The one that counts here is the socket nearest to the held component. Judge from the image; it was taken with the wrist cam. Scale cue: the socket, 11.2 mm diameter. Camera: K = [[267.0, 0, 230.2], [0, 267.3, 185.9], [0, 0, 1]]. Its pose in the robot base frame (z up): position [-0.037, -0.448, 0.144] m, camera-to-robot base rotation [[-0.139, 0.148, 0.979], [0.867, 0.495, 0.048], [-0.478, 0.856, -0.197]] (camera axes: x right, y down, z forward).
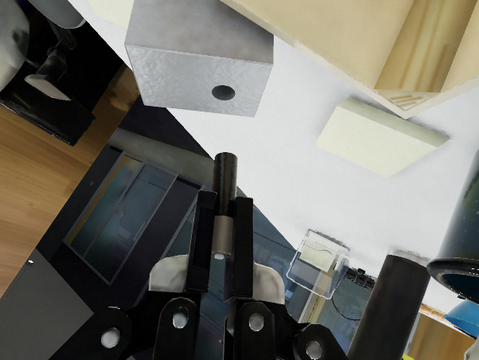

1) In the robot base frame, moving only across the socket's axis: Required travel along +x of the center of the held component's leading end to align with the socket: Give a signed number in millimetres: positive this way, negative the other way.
-3.2
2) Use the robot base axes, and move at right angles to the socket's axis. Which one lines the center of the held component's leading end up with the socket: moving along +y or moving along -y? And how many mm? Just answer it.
-y, 3.7 mm
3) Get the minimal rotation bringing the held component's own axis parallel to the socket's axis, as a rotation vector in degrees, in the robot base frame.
[-1, 8, -4]
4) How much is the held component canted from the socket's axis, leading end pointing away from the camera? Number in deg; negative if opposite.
8
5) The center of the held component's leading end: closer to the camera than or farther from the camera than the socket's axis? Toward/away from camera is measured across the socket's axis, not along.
Farther
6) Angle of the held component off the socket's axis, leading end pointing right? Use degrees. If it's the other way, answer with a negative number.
0
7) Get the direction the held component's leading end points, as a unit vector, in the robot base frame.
[0.30, -0.38, -0.88]
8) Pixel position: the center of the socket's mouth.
(223, 93)
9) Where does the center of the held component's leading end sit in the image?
(226, 158)
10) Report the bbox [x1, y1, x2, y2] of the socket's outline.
[211, 85, 235, 100]
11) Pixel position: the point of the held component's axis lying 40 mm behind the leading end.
(220, 246)
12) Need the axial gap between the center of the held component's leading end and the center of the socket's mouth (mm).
32.0 mm
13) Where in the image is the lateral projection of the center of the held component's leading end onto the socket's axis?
(218, 154)
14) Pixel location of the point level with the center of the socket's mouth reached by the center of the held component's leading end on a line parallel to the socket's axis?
(230, 98)
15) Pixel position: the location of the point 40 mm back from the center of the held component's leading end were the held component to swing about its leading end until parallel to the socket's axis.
(220, 248)
